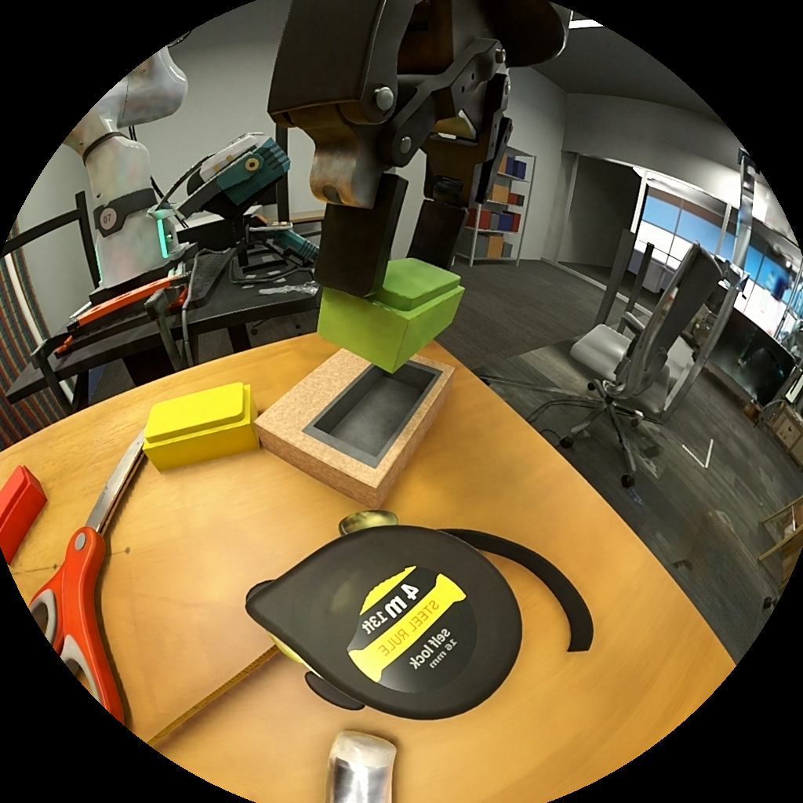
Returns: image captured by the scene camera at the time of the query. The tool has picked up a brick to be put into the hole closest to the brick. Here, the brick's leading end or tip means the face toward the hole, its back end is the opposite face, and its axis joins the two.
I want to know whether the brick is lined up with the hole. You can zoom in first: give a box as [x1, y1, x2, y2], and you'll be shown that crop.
[240, 220, 530, 510]
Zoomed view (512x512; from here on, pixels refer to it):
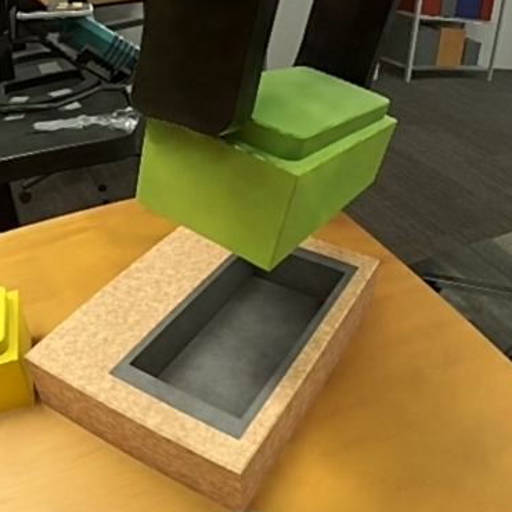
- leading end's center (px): [274, 187]
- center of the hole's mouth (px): [248, 313]
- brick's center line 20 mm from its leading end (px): [297, 109]
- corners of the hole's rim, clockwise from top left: [127, 365], [253, 241], [346, 272], [240, 419]
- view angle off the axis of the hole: 49 degrees
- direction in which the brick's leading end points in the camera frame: [-0.27, 0.75, 0.61]
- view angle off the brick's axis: 66 degrees
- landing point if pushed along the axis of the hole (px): [267, 313]
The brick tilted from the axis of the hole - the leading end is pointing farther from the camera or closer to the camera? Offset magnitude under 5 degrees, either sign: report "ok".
ok
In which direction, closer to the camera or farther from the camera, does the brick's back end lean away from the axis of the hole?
farther
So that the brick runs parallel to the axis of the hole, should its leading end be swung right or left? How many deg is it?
right, 12 degrees
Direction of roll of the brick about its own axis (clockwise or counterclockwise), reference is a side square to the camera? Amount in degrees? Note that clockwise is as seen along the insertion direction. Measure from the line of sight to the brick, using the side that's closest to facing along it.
clockwise, 21 degrees
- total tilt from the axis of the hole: 12 degrees
